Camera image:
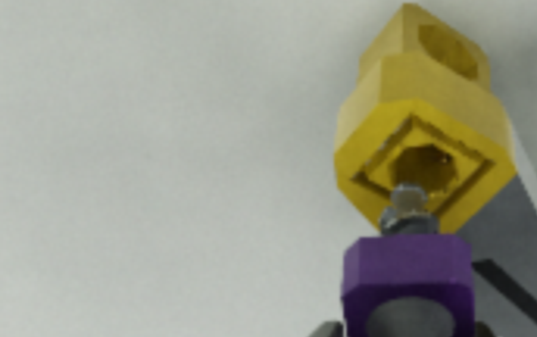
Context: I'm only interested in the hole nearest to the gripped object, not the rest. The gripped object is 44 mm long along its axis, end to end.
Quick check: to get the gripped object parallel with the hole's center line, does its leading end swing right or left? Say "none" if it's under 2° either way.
none
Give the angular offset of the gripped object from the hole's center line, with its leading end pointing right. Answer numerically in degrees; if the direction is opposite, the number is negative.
-1
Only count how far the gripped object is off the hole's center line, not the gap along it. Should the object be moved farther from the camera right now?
No
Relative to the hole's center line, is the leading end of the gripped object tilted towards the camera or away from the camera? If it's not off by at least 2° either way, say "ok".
ok
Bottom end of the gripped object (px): x=409, y=189
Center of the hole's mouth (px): x=423, y=172
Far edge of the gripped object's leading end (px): x=409, y=201
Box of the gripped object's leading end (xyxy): [393, 176, 425, 201]
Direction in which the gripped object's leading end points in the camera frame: [-0.06, -0.65, 0.76]
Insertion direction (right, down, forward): [-0.04, -0.65, 0.76]
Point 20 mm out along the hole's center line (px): x=423, y=245
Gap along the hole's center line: 1.5 mm
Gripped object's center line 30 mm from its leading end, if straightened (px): x=406, y=307
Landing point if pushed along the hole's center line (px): x=409, y=184
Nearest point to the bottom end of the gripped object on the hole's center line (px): x=423, y=177
